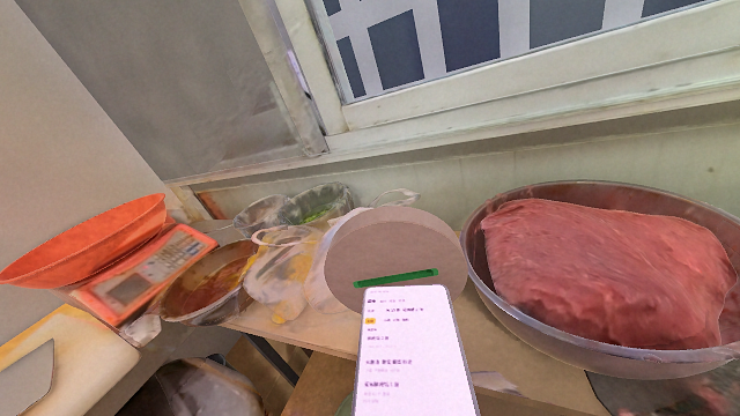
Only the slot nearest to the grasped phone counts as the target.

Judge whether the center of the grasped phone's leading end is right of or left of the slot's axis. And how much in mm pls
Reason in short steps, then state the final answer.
Leading end at [404, 286], slot at [394, 278]
Gap along the axis ≈ 17.8 mm
Pushed straight in, it lands at [404, 272]
Its miss has a component of 9.9 px right
Scale that way ≈ 1.01 px/mm
Offset = 9.9 / 1.01 = 9.8 mm
So: 9.8 mm right
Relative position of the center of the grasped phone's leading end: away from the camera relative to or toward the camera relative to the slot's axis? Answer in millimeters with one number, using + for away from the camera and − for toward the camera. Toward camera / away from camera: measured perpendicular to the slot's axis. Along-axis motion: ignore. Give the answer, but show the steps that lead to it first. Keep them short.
Leading end at [404, 286], slot at [394, 278]
Gap along the axis ≈ 17.8 mm
Pushed straight in, it lands at [404, 272]
Its miss has a component of 6.2 px toward the camera
Scale that way ≈ 0.7 px/mm
Offset = 6.2 / 0.7 = 8.9 mm
So: -8.9
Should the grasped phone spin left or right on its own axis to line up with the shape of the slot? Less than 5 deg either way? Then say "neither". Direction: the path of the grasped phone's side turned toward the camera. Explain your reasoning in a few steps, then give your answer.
Across its leading end, its midline runs from [368, 288] to [443, 285]
Matched to the slot, that would run from [369, 292] to [442, 280]
So it's rolled about 10° right
So: Left
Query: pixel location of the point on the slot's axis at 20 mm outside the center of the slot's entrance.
[394, 294]
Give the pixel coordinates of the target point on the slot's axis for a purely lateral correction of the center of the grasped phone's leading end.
[394, 293]
